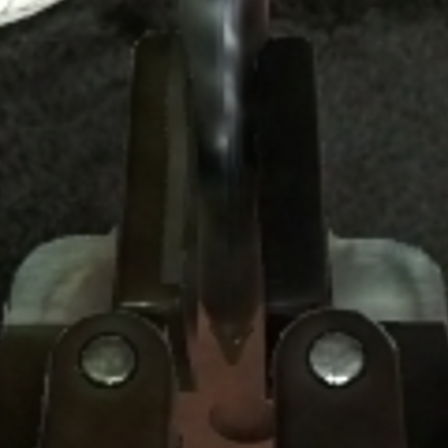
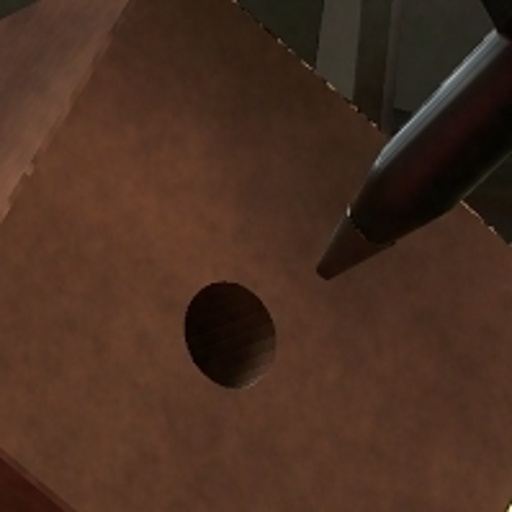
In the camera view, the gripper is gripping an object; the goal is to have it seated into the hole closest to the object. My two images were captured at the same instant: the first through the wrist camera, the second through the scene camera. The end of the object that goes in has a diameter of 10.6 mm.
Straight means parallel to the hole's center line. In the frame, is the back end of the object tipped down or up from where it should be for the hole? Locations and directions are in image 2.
up
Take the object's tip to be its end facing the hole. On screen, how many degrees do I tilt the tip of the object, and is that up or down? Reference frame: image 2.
17.9°, up
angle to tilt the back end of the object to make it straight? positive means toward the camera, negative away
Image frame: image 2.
+11.3°
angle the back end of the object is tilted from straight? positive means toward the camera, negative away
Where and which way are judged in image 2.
-11.3°
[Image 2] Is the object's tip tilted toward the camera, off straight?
Yes.
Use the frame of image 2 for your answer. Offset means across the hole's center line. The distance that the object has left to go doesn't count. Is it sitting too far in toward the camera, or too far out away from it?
Too far out away from it
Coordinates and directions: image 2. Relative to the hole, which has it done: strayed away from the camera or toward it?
away
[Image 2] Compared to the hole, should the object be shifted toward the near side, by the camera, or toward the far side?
Toward the near side, 4.3 mm.
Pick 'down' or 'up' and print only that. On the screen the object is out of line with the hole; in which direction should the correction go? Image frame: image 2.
down
